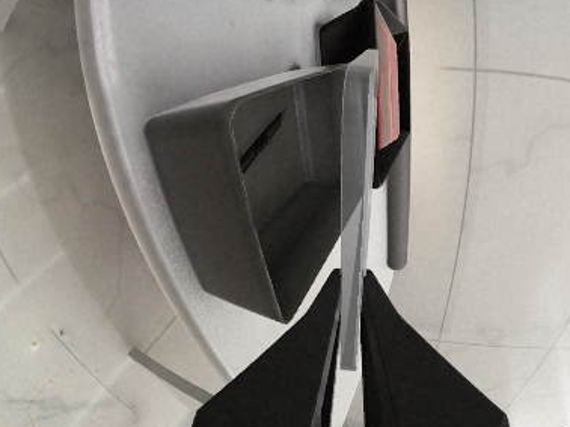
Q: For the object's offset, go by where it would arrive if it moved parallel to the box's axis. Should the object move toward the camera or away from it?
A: away

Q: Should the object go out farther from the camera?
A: Yes

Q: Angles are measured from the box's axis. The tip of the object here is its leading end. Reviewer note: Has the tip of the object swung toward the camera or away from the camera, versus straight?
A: The tip has swung 13° toward the camera.

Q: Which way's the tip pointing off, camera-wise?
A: Toward the camera.

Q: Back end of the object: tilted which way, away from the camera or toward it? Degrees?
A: Away from the camera, 13°
